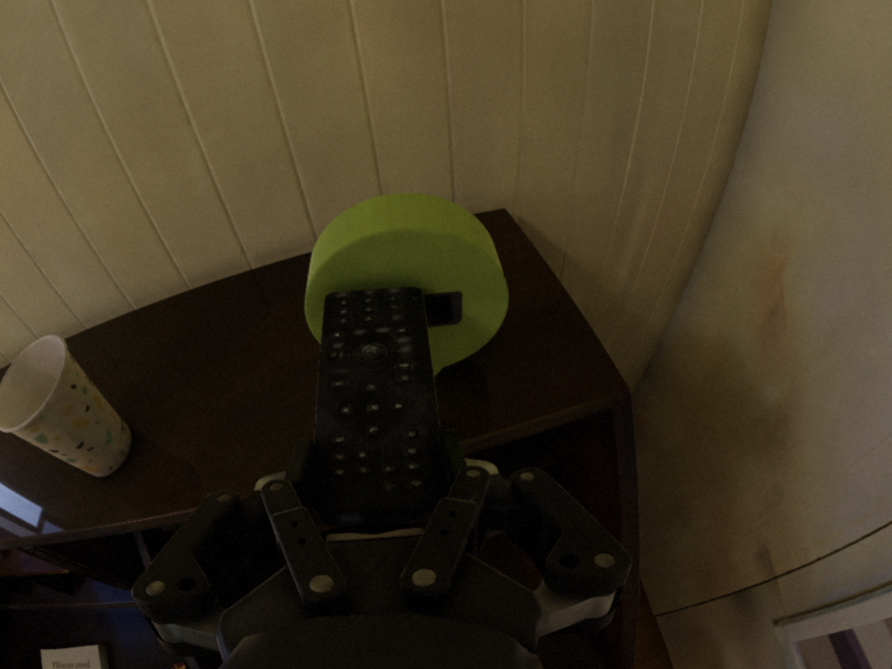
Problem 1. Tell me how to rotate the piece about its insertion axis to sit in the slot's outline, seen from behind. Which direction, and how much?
Counterclockwise, 4 degrees
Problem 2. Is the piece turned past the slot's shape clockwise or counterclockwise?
clockwise
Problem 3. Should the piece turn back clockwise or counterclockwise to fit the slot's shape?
counterclockwise
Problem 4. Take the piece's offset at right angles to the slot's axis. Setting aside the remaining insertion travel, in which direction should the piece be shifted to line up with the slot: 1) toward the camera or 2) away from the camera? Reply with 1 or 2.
2
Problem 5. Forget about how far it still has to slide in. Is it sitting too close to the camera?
Yes
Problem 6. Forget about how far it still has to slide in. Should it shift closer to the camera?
No
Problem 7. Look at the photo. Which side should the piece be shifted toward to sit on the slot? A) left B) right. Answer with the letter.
B
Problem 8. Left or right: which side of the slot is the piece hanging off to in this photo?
left
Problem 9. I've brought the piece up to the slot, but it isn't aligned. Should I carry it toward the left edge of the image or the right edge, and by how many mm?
The right edge, 20 mm
